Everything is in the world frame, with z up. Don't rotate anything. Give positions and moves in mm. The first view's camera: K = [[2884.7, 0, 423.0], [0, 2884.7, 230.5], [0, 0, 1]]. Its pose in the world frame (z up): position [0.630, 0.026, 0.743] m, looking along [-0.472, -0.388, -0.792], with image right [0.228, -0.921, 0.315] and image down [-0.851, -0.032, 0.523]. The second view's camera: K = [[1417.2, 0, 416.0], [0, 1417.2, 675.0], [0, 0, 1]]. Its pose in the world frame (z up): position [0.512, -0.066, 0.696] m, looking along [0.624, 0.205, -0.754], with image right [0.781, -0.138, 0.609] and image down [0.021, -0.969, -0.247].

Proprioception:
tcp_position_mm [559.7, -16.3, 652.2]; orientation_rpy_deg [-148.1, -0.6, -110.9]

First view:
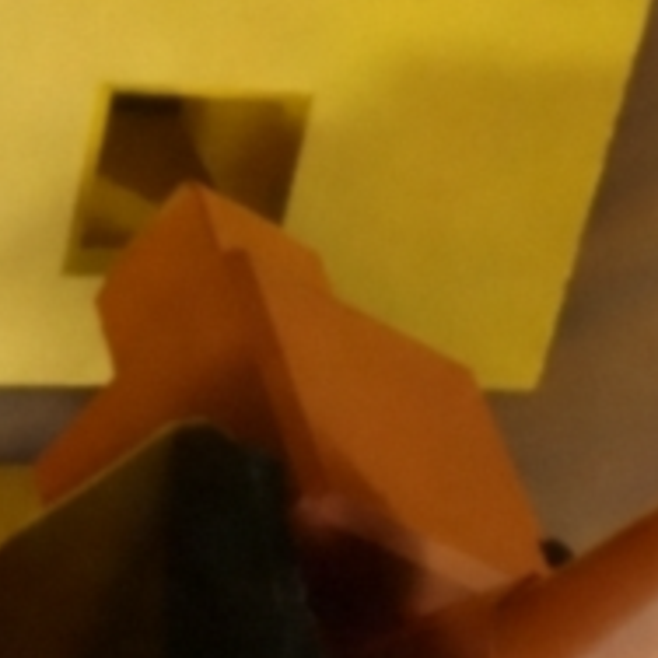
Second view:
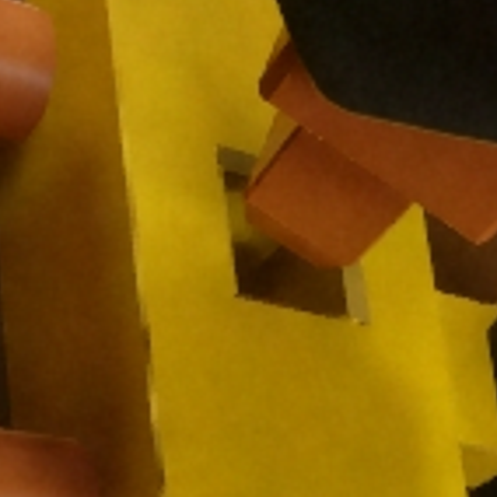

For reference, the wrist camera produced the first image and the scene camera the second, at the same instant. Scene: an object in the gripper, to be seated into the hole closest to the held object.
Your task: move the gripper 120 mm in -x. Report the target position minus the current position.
[-120.0, 0.0, 0.0]
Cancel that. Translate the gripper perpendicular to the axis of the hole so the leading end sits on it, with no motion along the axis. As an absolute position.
[561.4, -16.2, 652.2]
